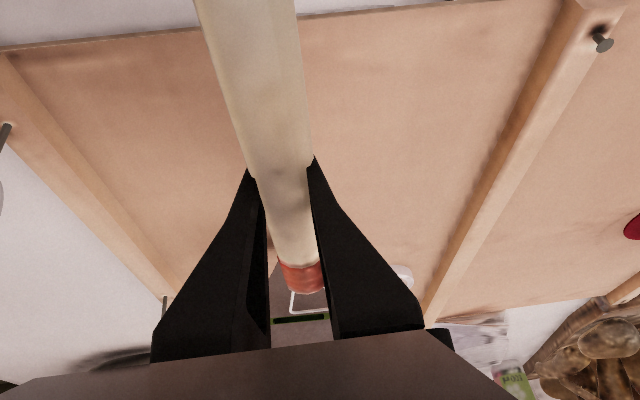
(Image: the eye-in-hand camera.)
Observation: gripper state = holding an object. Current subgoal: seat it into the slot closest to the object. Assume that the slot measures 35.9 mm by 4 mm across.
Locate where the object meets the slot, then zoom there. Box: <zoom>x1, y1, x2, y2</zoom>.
<zoom>230, 190, 400, 360</zoom>
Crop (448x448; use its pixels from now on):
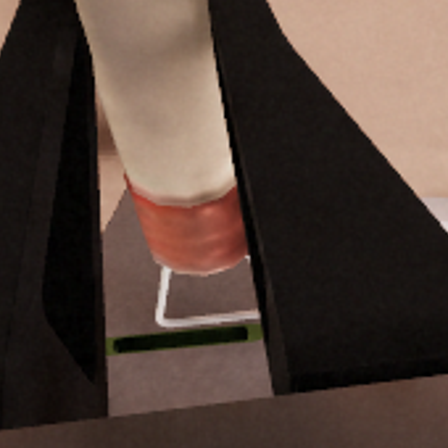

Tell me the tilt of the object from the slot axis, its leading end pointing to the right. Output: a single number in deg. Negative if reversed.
+1

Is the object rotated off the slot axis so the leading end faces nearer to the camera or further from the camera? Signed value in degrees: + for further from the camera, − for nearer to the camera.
0

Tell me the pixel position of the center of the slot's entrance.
(180, 339)

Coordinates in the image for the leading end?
(222, 319)

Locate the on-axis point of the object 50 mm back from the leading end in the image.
(205, 241)

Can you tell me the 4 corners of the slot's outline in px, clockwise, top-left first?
(112, 338), (247, 325), (249, 340), (112, 353)

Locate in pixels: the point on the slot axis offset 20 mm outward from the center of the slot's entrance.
(172, 312)

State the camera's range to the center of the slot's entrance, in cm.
29.1 cm

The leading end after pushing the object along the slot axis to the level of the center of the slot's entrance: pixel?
(224, 327)
